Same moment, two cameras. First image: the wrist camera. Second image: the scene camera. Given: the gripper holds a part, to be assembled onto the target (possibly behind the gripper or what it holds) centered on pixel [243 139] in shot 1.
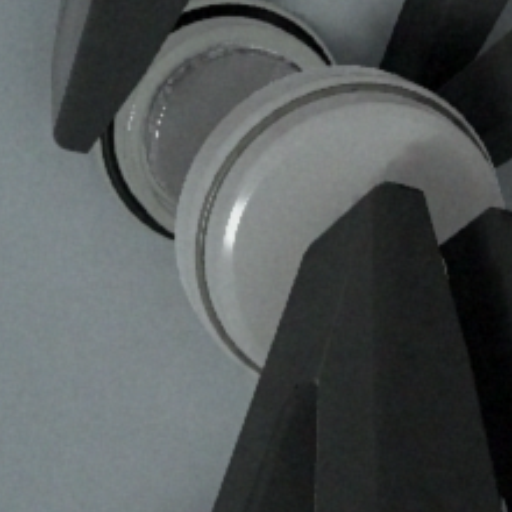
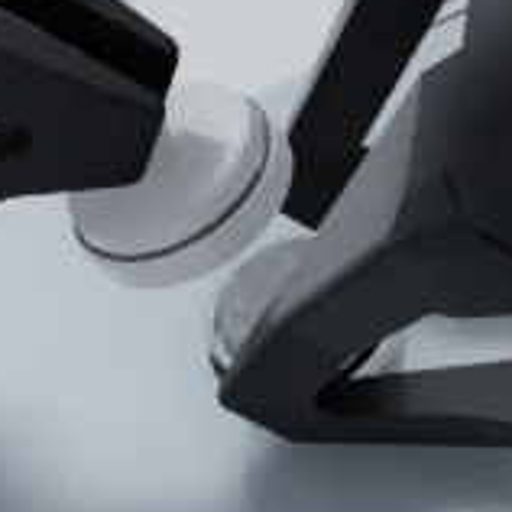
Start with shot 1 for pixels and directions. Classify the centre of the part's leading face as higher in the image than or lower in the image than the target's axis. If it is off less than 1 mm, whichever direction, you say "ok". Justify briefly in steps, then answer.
Leading end at (333, 223), target at (243, 139)
Gap along the axis ≈ 25.9 mm
Pushed straight on, it lands at (253, 153)
Its miss has a component of 14.9 px down in the image
Scale that way ≈ 8.9 px/mm
Offset = 14.9 / 8.9 = 1.7 mm
Final answer: Lower
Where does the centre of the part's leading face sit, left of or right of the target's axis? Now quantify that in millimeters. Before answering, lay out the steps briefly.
Leading end at (333, 223), target at (243, 139)
Gap along the axis ≈ 25.9 mm
Pushed straight on, it lands at (253, 153)
Its miss has a component of 9.2 px right
Scale that way ≈ 8.95 px/mm
Offset = 9.2 / 8.95 = 1.0 mm
Final answer: Right, 1.0 mm
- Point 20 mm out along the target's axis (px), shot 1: (302, 189)
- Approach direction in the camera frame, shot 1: [-0.38, -0.24, 0.89]
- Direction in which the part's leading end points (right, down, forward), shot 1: [-0.36, -0.22, 0.91]
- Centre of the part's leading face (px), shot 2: (187, 201)
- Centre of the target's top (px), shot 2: (281, 297)
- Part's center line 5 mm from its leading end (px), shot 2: (170, 178)
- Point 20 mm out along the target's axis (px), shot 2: (218, 216)
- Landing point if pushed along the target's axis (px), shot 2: (272, 307)
